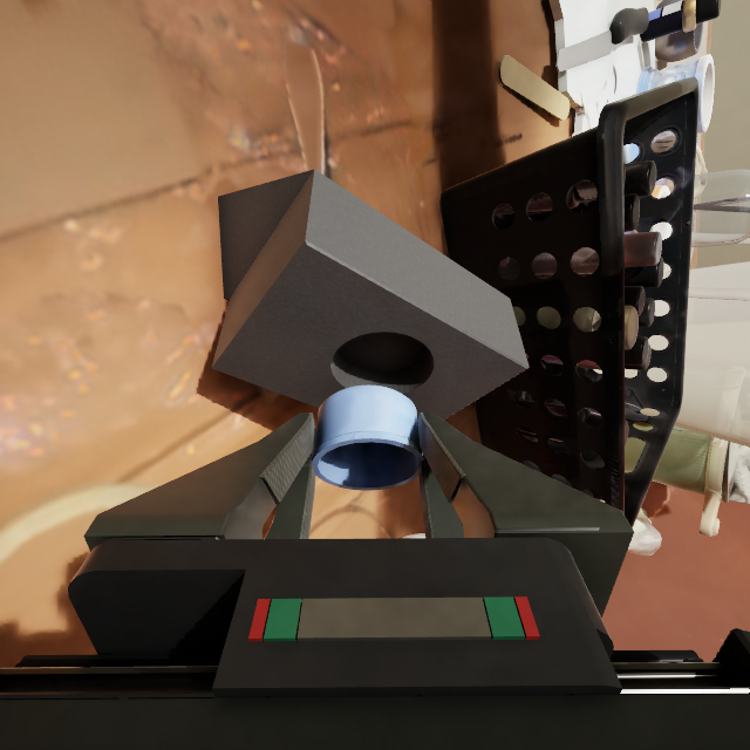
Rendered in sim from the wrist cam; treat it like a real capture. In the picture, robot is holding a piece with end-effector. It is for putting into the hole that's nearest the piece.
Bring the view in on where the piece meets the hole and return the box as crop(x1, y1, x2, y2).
crop(290, 280, 500, 490)
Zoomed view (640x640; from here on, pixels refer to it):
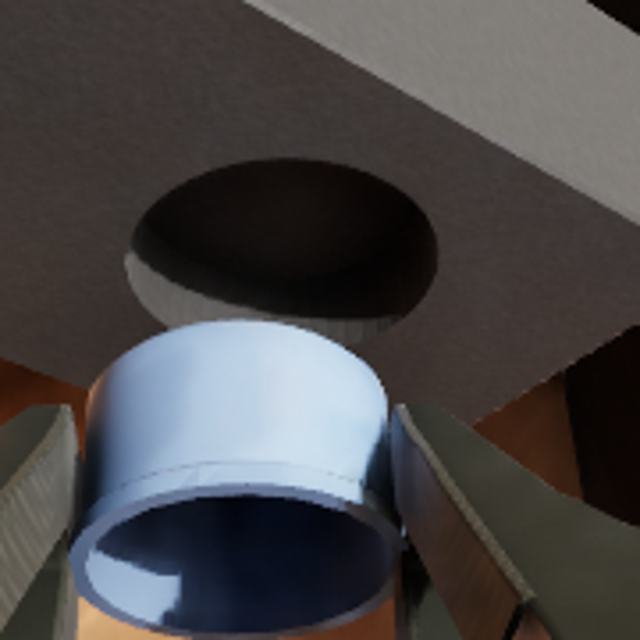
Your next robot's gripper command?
Shift the piece 0.0053 m right and 0.0034 m to the near side. Then push it straight in.
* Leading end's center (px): (236, 399)
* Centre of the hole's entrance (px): (282, 266)
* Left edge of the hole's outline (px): (124, 268)
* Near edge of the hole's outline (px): (283, 158)
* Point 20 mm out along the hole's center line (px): (286, 418)
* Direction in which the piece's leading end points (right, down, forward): [-0.02, -0.79, 0.61]
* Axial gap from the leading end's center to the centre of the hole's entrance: 0.0153 m
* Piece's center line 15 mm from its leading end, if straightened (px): (236, 524)
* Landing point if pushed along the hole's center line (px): (236, 285)
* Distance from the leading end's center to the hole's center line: 0.0063 m
